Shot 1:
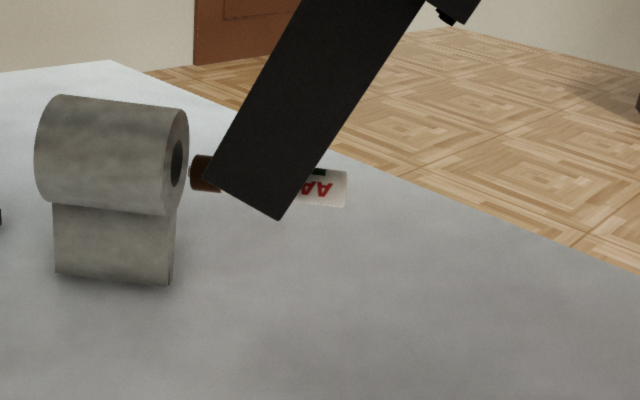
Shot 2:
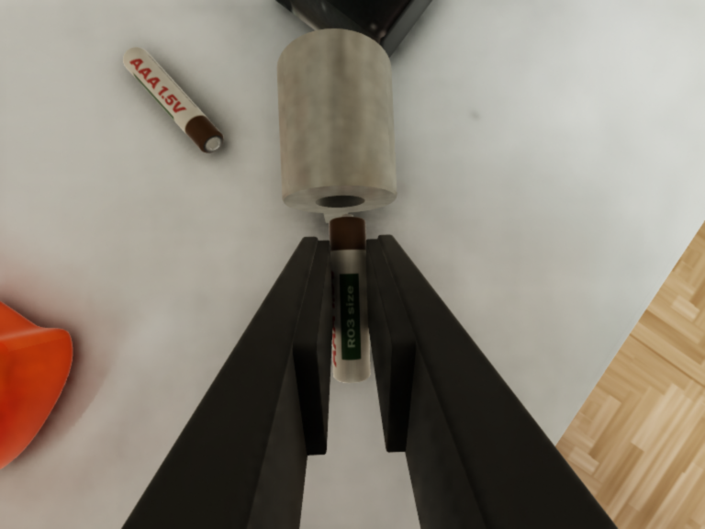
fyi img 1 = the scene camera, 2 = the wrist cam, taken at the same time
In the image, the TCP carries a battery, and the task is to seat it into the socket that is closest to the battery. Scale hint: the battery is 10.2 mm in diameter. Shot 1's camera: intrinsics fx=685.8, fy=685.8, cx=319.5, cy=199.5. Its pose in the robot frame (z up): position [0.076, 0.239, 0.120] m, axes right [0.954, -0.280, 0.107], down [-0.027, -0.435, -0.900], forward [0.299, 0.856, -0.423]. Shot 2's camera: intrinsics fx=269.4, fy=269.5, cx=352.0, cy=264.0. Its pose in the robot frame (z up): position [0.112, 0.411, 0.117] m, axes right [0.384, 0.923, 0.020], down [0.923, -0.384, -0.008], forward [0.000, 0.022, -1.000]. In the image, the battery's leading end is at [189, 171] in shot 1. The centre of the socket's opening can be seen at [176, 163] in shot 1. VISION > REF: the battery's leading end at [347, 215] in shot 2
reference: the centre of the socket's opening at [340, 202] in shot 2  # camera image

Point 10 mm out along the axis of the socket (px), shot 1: [212, 167]
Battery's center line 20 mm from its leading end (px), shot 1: [259, 179]
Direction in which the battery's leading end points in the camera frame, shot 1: [-0.99, -0.11, 0.03]
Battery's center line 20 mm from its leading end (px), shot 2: [349, 287]
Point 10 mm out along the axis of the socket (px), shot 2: [341, 239]
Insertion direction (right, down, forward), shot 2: [-0.04, -1.00, 0.01]
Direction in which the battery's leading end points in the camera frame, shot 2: [-0.03, -1.00, 0.03]
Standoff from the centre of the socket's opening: 3 mm
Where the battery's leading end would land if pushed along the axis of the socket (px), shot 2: [346, 204]
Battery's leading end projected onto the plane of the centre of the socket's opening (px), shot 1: [178, 170]
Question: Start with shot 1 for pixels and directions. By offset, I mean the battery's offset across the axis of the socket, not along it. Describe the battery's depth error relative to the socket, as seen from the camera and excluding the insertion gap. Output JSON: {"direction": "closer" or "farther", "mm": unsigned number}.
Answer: {"direction": "farther", "mm": 3}
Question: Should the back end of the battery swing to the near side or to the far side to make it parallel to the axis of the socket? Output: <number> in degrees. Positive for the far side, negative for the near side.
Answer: 1
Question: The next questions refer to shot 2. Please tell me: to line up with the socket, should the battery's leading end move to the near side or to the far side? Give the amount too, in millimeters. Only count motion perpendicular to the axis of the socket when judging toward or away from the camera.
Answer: 3 mm to the near side
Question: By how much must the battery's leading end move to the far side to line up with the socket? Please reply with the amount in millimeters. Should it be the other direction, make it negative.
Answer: -3
